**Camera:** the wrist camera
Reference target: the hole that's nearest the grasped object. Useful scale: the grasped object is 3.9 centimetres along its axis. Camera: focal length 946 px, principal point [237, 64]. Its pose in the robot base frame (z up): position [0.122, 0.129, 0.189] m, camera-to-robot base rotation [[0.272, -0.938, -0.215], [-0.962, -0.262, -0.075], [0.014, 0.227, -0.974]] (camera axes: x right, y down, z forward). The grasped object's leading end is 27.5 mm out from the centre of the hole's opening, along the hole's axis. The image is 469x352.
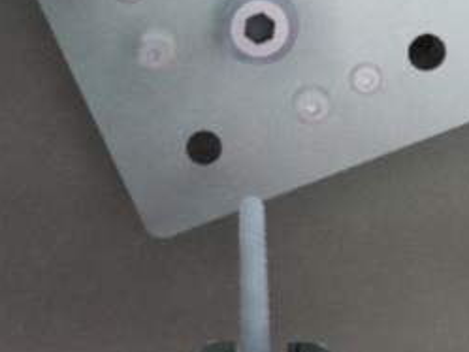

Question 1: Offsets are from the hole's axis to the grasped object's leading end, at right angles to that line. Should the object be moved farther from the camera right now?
Yes

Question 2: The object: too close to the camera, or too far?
Too close

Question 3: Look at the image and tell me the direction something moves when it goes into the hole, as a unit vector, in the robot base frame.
[0.00, 0.00, -1.00]

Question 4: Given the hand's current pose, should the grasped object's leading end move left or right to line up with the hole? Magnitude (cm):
left, 0.7 cm

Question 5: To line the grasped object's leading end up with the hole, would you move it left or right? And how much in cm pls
left, 0.7 cm

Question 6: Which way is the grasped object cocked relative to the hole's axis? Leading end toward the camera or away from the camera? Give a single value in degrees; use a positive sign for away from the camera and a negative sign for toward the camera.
-13.2

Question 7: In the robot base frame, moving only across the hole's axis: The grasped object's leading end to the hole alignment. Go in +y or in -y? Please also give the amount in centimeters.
+y, 0.7 cm

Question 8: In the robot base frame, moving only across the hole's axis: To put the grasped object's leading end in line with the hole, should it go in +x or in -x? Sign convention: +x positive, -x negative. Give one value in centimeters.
-0.3

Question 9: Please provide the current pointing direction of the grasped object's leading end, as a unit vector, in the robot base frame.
[0.22, 0.05, -0.97]
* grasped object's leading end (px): [251, 204]
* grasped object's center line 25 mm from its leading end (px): [255, 331]
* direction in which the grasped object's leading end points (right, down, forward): [0.00, -0.44, 0.90]
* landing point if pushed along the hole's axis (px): [246, 142]
